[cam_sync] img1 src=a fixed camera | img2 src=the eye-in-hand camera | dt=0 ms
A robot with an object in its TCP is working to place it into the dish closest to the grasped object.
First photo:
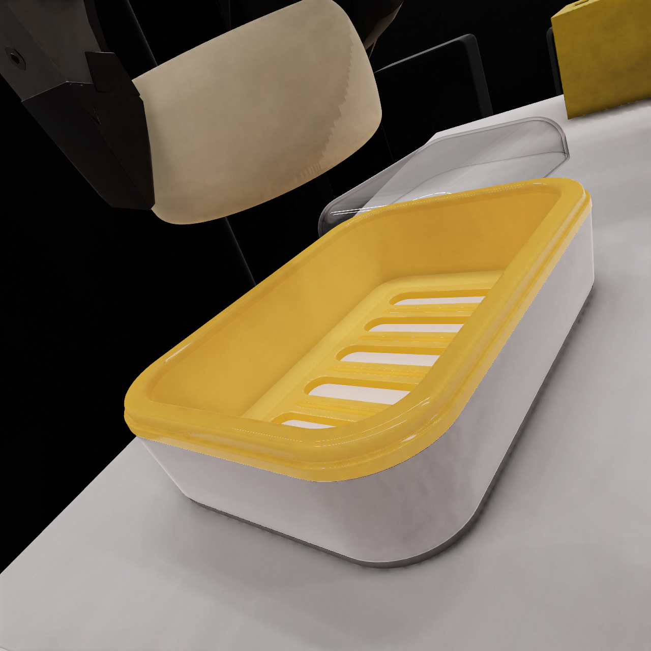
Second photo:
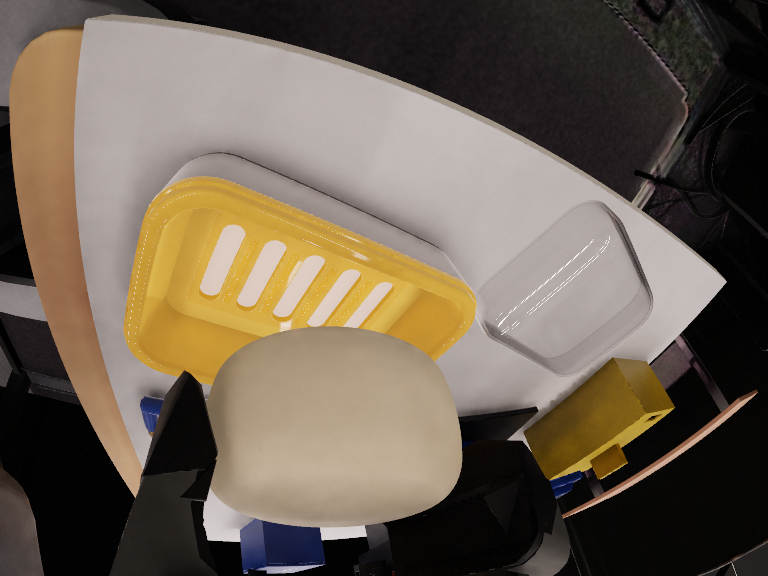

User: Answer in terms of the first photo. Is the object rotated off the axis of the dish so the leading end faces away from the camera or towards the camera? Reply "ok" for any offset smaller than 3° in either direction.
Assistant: away
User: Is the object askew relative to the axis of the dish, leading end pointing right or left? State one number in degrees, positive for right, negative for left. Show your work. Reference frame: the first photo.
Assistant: Leading end at [271, 169]
30 mm back along its center line: [219, 56]
If it were straight, that would be at [224, 54]
The difference has a component of 4.7 px left
At about 4.01 px/mm, that's 4.7 / 4.01 = 1.2 mm
Its tail end leans asin(1.2 / 30) = 2° that way, so its leading end points right
So: 2
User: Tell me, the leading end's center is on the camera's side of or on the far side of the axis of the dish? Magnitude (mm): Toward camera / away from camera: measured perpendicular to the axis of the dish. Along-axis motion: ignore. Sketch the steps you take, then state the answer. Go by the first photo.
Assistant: The first photo: leading end at [271, 169], dish at [364, 276]
The second photo: leading end at [330, 396], dish at [299, 339]
Let g be the gap along the axis, d the offset away from the first photo's camera, and s the offset to the right in the first photo
s ≈ -13.4 mm
In the first photo it looks 36.3 mm out along the axis: 0.94 g + 0.34 d + 0.02 s = 36.3
In the second photo it looks 7.5 mm across the axis (right is positive): 0.96 d + 0.27 s = 7.5
Solving: g = 34.7 mm, d = 11.6 mm
So: far side, 11.6 mm
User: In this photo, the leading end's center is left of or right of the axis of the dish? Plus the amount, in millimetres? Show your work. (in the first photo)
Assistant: Leading end at [271, 169], dish at [364, 276]
Gap along the axis ≈ 34.7 mm
Pushed straight in, it lands at [316, 281]
Its miss has a component of 46.5 px left
Scale that way ≈ 3.48 px/mm
Offset = 46.5 / 3.48 = 13.4 mm
So: left, 13.4 mm
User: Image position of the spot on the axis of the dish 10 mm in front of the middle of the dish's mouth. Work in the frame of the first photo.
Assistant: [352, 244]
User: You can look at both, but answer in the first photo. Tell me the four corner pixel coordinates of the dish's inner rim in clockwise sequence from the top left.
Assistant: [118, 395], [359, 212], [577, 174], [375, 439]
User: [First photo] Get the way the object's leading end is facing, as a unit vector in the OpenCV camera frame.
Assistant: [0.37, 0.80, 0.48]
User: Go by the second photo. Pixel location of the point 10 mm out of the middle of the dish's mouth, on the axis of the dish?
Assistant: [300, 361]
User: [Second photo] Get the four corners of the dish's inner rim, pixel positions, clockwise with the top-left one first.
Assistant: [170, 192], [480, 311], [371, 411], [132, 359]
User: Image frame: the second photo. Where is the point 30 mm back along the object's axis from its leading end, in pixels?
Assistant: [333, 496]
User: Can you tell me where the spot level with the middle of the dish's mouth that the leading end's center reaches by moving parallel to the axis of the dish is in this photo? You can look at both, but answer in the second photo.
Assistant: [319, 309]
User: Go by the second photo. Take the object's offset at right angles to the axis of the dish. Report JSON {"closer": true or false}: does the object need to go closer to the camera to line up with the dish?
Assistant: {"closer": false}
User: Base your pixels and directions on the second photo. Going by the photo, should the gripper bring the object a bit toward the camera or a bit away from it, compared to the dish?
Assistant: A bit away from the camera, 15.6 mm.
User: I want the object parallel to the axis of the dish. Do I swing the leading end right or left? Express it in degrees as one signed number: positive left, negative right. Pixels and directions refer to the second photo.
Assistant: 6
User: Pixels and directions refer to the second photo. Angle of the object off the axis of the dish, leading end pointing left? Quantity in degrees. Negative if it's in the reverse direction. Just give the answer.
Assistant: -6
